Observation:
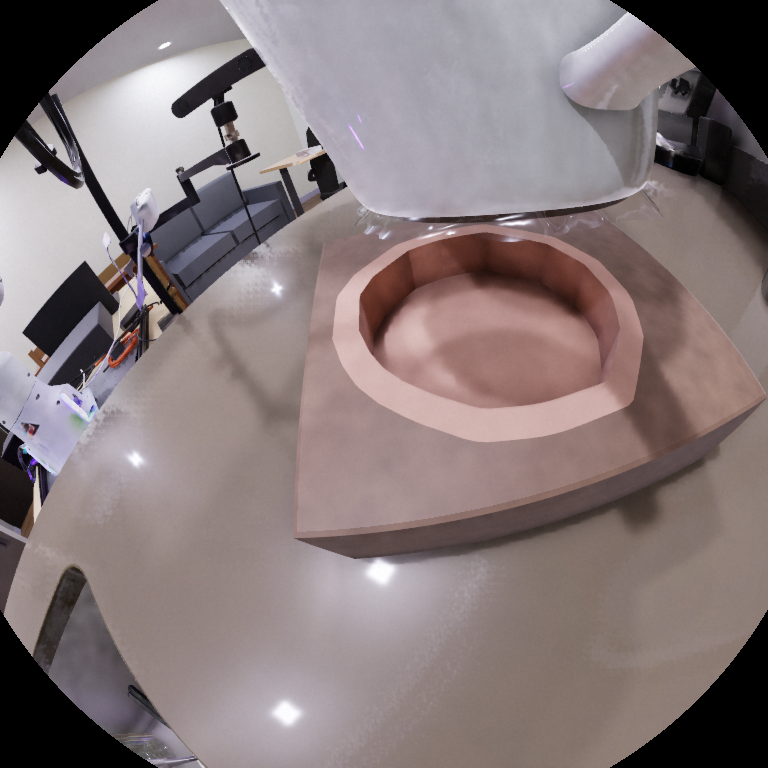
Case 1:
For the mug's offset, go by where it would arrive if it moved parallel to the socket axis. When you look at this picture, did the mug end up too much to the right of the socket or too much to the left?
right

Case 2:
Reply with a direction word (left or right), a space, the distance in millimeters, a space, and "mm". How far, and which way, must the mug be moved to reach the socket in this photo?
left 3.7 mm

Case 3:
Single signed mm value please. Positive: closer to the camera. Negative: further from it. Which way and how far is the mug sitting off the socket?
-7.5

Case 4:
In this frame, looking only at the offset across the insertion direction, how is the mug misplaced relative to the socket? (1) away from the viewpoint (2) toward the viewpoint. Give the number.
1

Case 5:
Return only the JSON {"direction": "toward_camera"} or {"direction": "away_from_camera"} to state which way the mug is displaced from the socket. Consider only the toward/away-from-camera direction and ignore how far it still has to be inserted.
{"direction": "away_from_camera"}

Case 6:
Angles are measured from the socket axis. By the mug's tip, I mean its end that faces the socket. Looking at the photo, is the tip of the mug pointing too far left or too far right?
It's pointing too far right.

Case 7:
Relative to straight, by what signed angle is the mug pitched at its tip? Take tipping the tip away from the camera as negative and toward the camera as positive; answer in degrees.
+1.5°
